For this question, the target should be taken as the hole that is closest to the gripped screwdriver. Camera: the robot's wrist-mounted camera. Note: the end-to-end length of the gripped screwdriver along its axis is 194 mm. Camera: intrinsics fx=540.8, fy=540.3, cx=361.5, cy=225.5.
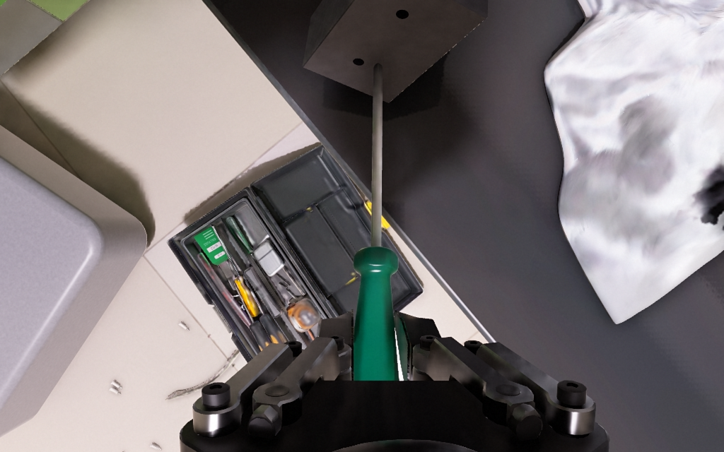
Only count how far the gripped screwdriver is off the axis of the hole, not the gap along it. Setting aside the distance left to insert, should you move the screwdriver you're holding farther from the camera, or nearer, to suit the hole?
Farther

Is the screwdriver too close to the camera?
Yes.

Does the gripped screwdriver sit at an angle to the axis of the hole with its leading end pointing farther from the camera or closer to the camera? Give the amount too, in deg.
1 deg closer

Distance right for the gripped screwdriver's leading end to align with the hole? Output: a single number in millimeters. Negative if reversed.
-10.0

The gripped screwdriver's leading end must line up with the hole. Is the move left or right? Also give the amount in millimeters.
10.0 mm left

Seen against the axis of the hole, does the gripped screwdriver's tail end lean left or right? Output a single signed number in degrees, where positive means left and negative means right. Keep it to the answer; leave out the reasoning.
-5

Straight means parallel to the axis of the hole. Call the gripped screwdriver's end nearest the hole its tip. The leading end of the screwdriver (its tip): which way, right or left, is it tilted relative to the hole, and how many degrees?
Left, 5°

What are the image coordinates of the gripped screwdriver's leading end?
[378, 64]

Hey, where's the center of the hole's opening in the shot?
[358, 61]

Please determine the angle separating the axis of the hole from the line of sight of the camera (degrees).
52

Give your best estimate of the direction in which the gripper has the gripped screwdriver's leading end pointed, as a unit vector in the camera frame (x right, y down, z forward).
[0.02, -0.94, 0.34]

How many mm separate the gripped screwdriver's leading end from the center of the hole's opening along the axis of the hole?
2.9 mm

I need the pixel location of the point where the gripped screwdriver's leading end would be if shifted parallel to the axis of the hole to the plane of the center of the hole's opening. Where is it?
[378, 60]

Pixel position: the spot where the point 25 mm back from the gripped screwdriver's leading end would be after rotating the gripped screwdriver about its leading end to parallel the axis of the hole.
[373, 107]

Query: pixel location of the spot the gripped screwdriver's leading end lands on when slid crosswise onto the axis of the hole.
[357, 66]

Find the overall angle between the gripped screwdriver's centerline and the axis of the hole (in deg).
5
